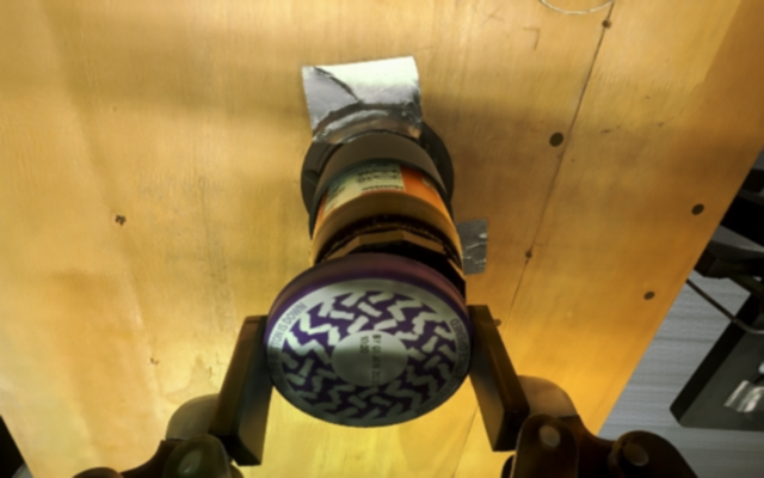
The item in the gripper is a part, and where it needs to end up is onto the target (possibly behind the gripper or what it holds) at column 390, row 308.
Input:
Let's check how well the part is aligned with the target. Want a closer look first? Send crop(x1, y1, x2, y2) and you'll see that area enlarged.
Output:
crop(220, 128, 570, 478)
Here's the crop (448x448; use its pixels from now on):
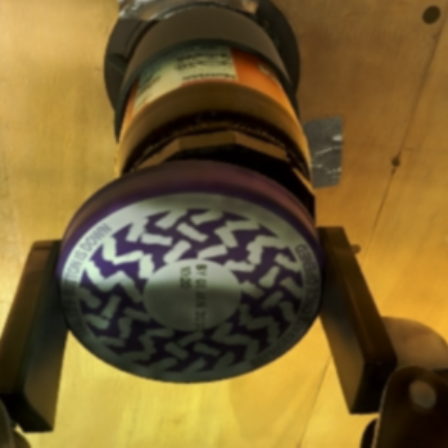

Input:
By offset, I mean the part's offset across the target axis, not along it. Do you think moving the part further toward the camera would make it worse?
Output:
Yes

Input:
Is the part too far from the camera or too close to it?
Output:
Too close to the camera, by 4.7 mm.
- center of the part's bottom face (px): (191, 270)
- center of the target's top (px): (218, 230)
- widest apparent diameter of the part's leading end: 262 px
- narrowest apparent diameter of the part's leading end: 198 px
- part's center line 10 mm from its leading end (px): (192, 300)
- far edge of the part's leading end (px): (199, 356)
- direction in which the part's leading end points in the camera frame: [-0.04, -0.48, 0.88]
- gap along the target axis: 21.5 mm
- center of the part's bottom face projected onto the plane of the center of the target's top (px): (190, 220)
